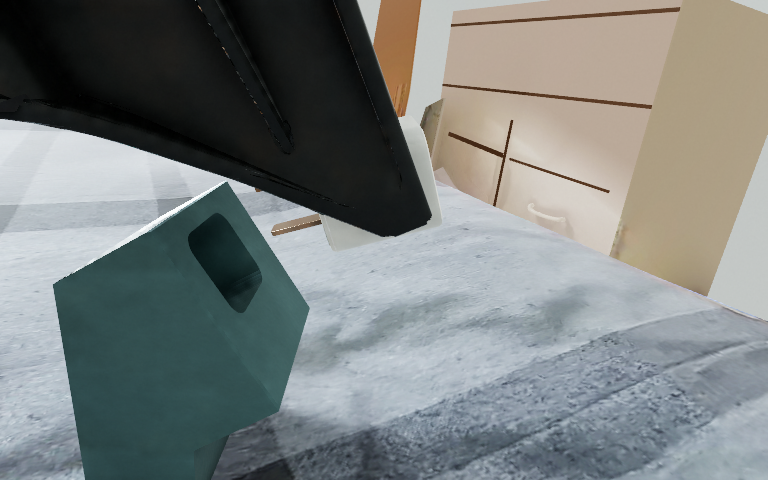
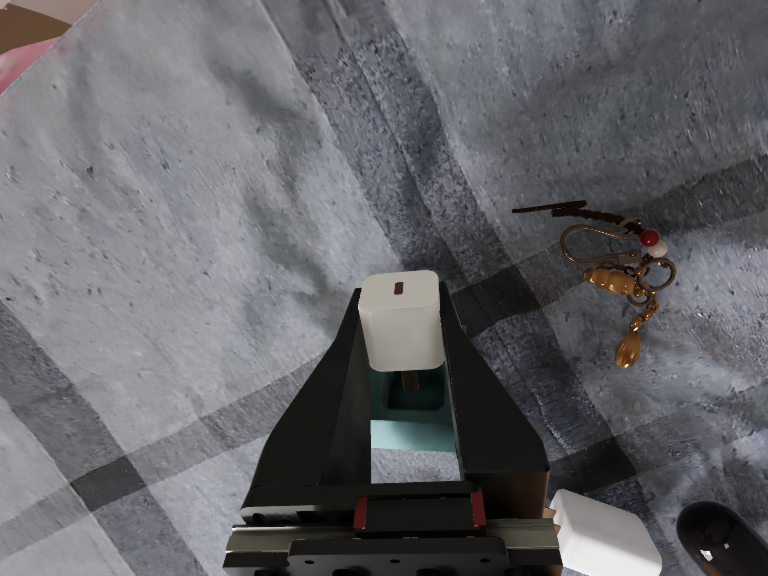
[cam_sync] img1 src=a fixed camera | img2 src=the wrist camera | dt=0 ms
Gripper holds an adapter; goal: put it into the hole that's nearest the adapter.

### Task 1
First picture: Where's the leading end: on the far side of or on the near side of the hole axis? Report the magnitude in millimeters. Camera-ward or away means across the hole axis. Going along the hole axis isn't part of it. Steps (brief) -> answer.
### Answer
The first picture: leading end at [264, 209], hole at [229, 260]
The second picture: leading end at [411, 378], hole at [413, 384]
Let g be the gap along the axis, d the offset away from the first picture's camera, and s the offset downward in the first picture
s ≈ -7.6 mm
In the first picture it looks 14.4 mm out along the axis: 0.9 g + 0.44 d + 0.01 s = 14.4
In the second picture it looks -0.3 mm across the axis (right is positive): -0.93 d + 0.37 s = -0.3
Solving: g = 17.4 mm, d = -2.7 mm
Answer: near side, 2.7 mm
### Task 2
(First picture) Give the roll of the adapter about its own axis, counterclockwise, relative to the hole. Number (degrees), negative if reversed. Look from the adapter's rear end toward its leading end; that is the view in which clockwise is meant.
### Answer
4
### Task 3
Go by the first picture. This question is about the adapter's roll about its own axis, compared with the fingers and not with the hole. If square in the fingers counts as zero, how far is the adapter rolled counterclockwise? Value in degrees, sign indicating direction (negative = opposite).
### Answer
-1
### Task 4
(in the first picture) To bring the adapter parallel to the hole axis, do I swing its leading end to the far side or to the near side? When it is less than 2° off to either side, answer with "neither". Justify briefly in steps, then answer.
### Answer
If it were straight, the adapter would be seen about 71° from end-on
It's seen about 75° from end-on
Its rear end leans 75 - 71 = 4° to the far side, so its leading end points to the near side
Answer: far side
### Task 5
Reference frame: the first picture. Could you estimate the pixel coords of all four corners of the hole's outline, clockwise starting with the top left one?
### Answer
[182, 239], [219, 208], [265, 276], [240, 319]
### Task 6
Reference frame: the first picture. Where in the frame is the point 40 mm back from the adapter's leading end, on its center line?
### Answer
[409, 172]
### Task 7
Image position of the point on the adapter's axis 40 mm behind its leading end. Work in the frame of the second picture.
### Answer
[400, 299]
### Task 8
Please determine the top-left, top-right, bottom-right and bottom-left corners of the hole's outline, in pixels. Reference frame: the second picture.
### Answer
[386, 361], [445, 362], [443, 411], [379, 408]
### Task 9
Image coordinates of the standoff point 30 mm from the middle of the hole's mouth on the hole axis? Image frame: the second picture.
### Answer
[406, 345]
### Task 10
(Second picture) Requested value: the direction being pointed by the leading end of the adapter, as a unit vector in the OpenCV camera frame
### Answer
[0.14, 0.85, 0.51]
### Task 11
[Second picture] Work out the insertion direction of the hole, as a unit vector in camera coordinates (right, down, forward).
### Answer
[0.14, 0.70, 0.70]
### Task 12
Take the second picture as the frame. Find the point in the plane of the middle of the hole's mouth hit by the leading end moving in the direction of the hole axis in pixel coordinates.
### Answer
[415, 400]
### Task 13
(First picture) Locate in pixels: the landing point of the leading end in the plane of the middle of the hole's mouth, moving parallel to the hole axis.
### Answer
[210, 238]
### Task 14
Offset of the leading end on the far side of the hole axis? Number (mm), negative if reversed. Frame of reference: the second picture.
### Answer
-8.1
